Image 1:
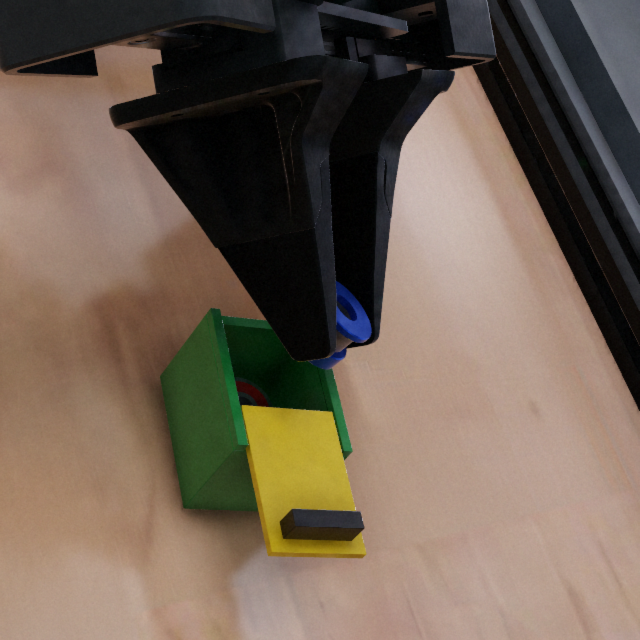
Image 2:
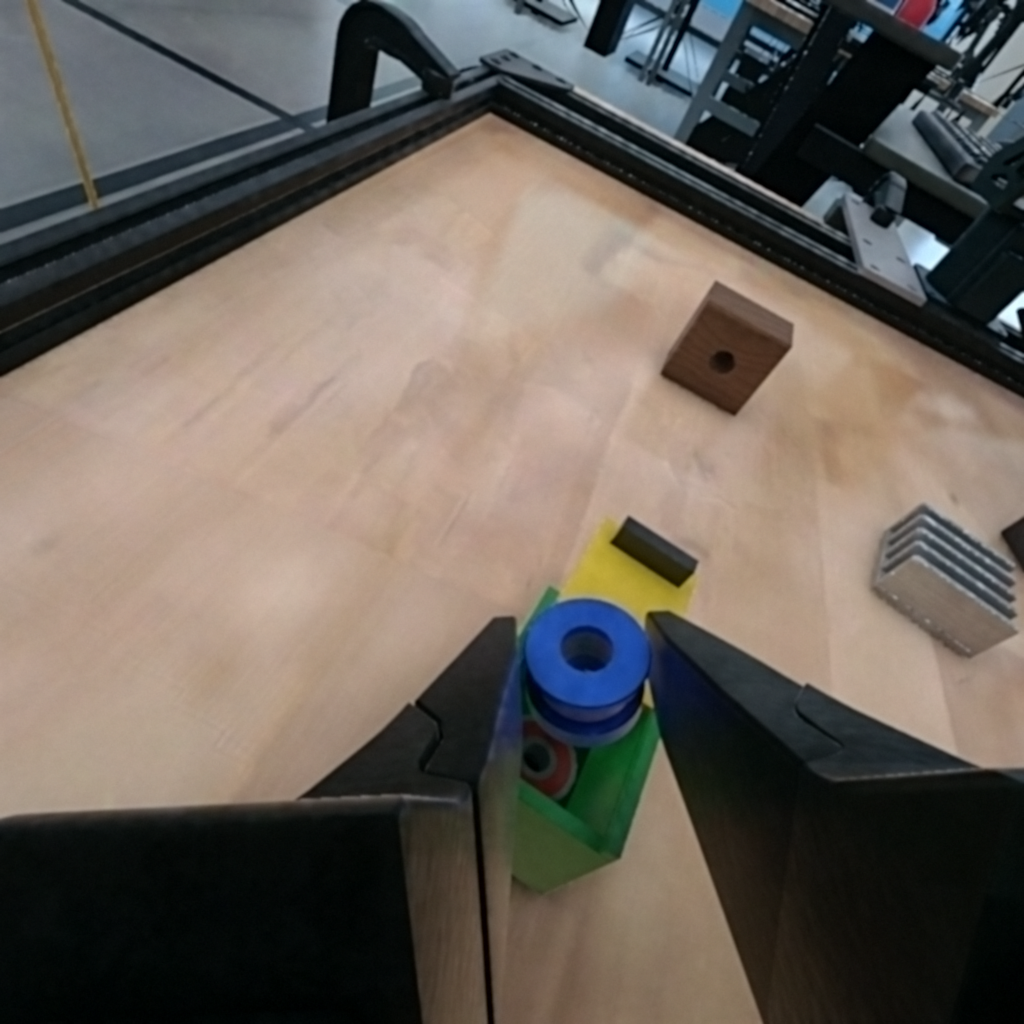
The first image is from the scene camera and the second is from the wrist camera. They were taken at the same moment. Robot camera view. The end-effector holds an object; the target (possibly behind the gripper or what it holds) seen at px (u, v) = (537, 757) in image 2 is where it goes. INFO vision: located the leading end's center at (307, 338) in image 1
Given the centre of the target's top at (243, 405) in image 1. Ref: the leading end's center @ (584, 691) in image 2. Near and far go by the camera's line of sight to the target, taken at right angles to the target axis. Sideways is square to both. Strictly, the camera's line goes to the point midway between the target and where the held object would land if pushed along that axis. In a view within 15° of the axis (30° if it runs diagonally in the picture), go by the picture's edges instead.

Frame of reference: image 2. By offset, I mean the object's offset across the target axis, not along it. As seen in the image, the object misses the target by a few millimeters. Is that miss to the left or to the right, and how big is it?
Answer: To the left, 4.1 mm
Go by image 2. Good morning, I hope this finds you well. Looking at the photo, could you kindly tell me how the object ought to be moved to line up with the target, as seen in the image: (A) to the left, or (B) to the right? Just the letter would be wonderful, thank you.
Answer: B
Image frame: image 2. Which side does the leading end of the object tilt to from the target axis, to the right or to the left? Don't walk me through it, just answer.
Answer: right
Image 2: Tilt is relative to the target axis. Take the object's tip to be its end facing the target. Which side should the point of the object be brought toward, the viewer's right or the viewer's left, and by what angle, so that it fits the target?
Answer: The viewer's left, 23°
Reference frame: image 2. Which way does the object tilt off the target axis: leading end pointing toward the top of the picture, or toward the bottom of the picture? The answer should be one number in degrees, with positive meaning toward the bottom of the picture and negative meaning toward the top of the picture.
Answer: 3
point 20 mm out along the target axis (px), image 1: (275, 367)
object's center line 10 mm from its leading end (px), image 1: (334, 316)
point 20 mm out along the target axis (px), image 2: (576, 722)
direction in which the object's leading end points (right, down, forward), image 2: [0.05, 0.69, 0.72]
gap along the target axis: 32.2 mm
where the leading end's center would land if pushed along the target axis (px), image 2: (519, 753)
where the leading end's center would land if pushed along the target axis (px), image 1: (254, 401)
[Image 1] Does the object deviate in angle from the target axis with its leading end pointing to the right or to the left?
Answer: left
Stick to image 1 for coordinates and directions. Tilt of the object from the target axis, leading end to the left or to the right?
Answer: left
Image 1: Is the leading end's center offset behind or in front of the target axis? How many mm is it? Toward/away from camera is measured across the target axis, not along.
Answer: behind, 3.8 mm
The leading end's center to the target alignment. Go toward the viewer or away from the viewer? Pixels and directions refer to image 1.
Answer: toward
